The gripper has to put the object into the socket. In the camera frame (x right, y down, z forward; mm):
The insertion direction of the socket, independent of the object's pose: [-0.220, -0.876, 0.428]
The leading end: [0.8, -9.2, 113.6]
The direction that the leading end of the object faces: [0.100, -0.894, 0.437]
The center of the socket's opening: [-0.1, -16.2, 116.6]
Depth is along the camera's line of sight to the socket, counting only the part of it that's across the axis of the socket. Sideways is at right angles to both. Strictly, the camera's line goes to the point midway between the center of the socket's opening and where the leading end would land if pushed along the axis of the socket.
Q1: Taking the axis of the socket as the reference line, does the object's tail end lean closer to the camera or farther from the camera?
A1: closer
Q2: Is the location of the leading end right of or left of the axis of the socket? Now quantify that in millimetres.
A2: 0.8 mm left
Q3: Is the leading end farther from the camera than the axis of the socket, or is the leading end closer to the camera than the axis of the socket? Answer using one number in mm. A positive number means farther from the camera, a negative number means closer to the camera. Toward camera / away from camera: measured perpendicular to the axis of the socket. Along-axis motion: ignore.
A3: 0.2
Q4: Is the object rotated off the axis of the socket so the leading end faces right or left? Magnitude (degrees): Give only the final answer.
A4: 18.3 degrees right
